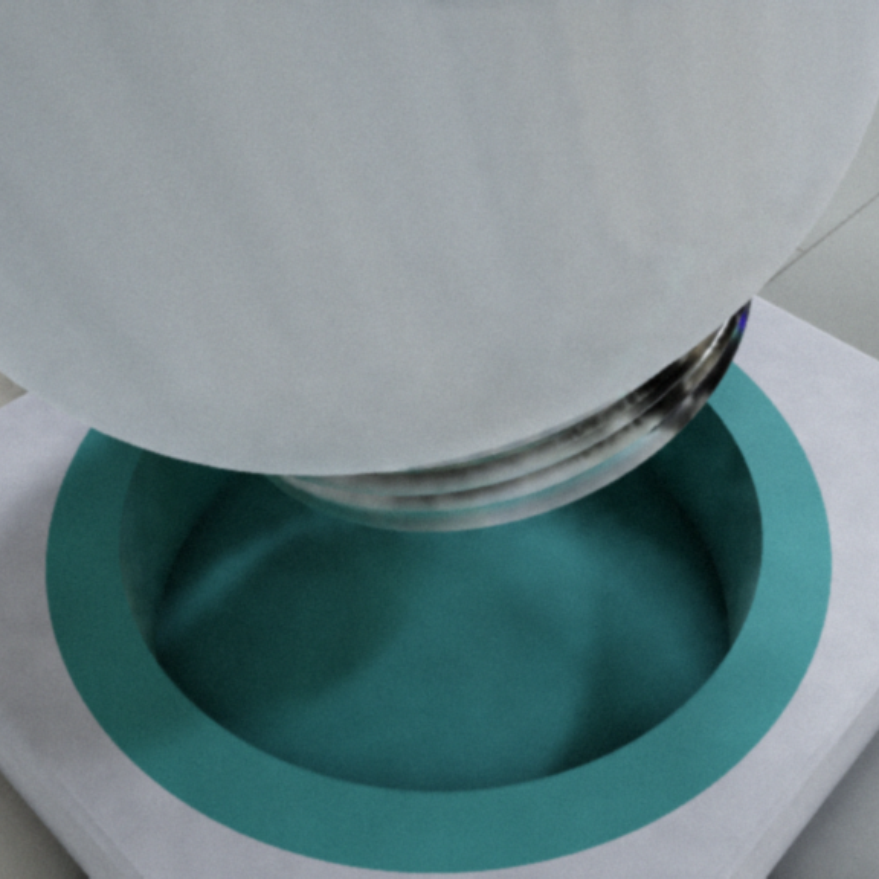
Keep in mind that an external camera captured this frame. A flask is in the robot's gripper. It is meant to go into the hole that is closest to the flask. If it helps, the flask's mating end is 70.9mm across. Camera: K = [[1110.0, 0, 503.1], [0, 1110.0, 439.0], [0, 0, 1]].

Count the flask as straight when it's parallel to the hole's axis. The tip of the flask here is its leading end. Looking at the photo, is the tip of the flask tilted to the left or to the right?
To the right.
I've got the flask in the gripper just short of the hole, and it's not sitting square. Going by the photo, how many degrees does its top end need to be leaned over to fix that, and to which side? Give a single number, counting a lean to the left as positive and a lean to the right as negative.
-15°
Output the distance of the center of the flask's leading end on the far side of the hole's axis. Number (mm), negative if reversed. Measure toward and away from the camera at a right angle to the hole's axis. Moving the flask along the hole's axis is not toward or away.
17.5
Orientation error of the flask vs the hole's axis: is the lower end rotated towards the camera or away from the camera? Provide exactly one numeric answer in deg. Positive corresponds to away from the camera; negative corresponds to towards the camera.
7
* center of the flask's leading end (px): [476, 305]
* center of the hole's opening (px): [445, 494]
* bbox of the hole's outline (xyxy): [120, 294, 762, 791]
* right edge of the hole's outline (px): [757, 496]
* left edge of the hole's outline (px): [126, 492]
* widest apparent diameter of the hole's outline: 642 px
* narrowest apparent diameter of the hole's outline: 495 px
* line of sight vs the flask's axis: 45°
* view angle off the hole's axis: 41°
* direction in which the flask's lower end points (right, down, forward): [0.22, 0.58, 0.78]
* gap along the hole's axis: 13.6 mm
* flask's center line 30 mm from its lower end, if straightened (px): [482, 65]
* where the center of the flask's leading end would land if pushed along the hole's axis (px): [475, 389]
